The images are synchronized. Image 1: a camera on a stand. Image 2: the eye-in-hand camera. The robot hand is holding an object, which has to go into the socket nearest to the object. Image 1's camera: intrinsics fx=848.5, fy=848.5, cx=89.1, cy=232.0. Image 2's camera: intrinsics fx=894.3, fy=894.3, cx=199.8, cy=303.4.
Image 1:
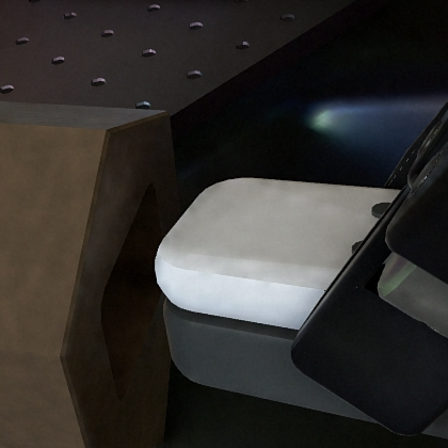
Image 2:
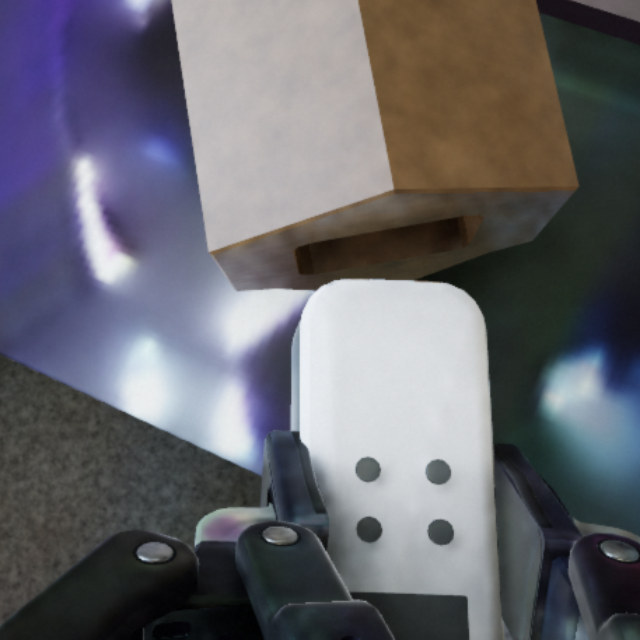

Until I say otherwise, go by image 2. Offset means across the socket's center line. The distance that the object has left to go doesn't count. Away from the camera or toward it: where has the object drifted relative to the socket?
Toward it

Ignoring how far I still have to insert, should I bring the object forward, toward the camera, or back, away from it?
I should bring it back.

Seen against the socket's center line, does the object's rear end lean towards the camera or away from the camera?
towards

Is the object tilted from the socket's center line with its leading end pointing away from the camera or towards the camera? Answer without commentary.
away

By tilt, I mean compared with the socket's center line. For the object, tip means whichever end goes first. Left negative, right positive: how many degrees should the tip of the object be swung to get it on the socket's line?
-8°

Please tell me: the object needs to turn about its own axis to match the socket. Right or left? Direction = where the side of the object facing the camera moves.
left

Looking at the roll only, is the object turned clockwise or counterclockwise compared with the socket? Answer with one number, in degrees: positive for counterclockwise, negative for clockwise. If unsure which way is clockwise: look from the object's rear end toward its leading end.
-9

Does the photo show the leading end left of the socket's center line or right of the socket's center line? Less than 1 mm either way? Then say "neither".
left

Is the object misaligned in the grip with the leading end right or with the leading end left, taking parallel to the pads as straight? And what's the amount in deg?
1° left
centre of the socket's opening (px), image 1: (136, 289)
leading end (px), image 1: (185, 271)
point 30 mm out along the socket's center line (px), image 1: (284, 308)
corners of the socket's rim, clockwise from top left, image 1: (153, 173), (167, 276), (120, 408), (97, 305)
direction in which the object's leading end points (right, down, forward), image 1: [-0.85, -0.11, 0.51]
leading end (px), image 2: (382, 295)
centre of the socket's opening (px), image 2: (385, 247)
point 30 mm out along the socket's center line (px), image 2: (411, 388)
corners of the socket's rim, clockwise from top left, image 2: (291, 246), (487, 211), (466, 248), (299, 276)
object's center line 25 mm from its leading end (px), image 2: (385, 421)
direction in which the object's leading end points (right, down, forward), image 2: [0.03, -0.96, 0.29]
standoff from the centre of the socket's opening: 11.8 mm
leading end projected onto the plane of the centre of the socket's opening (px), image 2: (371, 238)
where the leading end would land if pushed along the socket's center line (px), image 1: (126, 264)
